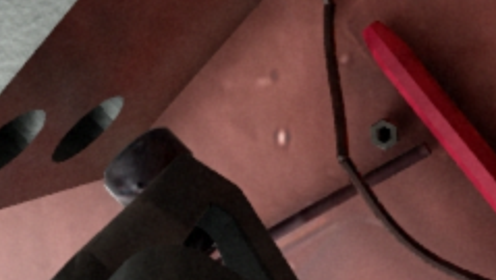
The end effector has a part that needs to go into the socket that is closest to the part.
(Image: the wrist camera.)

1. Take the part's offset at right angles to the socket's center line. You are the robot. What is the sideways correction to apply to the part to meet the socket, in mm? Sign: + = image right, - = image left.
-3 mm

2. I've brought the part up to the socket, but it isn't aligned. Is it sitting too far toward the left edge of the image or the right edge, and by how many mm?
The right edge, 3 mm

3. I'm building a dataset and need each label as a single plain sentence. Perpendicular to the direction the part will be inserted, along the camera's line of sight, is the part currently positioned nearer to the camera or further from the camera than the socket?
It is positioned nearer to the camera.

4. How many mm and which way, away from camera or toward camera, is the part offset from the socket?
9 mm toward the camera.

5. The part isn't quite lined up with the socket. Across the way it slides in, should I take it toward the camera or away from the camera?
away
